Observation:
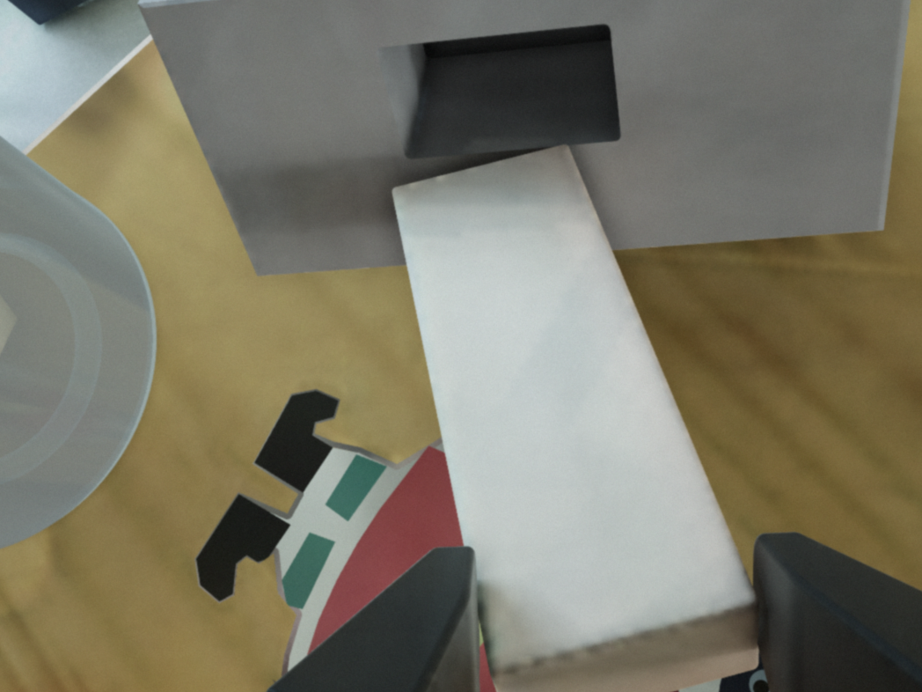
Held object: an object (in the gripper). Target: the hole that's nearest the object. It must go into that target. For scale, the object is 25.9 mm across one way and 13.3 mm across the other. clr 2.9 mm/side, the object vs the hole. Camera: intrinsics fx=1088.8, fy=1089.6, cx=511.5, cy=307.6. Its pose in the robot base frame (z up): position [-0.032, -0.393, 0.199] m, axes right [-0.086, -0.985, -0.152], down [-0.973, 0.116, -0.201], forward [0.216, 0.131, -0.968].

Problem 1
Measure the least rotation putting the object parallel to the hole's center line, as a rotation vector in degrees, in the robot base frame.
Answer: [-8, 0, -13]
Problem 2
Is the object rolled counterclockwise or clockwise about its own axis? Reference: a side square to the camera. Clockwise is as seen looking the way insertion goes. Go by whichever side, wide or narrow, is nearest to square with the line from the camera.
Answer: Clockwise
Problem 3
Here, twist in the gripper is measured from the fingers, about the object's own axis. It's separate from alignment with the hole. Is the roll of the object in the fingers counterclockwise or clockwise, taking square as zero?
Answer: Counterclockwise
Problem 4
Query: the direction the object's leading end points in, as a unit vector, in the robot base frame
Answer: [0.82, 0.21, -0.53]
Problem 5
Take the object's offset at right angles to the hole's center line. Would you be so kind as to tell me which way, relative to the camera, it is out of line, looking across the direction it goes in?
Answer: Away from the camera
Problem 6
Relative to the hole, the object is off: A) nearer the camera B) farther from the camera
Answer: B
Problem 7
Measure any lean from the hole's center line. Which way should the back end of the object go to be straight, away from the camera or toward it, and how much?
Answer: Away from the camera, 4 degrees.
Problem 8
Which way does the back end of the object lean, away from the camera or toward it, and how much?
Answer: Toward the camera, 4 degrees.
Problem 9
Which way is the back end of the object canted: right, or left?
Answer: It's canted right.
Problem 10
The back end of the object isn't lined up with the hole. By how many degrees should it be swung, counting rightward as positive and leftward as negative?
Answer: -14°
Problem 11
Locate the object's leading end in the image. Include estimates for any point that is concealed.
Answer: (487, 199)
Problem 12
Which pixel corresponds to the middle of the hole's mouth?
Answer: (501, 95)
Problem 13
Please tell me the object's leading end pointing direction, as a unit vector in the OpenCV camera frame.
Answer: [-0.20, -0.67, 0.71]
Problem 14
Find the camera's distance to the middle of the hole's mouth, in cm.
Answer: 15.4 cm
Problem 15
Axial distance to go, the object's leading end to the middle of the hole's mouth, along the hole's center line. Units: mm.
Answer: 4.6 mm
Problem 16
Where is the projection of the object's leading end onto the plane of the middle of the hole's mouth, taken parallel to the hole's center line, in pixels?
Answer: (489, 179)
